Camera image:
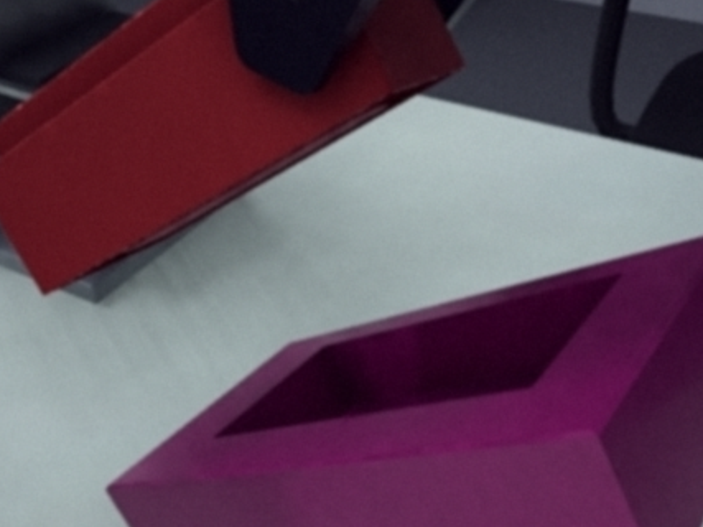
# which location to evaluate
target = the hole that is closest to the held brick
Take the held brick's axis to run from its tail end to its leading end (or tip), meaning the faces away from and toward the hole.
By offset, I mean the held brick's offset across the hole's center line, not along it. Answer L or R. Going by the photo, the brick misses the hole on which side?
L

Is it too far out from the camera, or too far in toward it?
Too far in toward the camera, 3.0 mm.

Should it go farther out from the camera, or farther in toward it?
Farther out from the camera, 3.0 mm.

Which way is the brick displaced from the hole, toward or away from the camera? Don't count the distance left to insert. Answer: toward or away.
toward

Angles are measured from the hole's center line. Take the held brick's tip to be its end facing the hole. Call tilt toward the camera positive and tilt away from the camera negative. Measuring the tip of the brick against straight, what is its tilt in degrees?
+5°
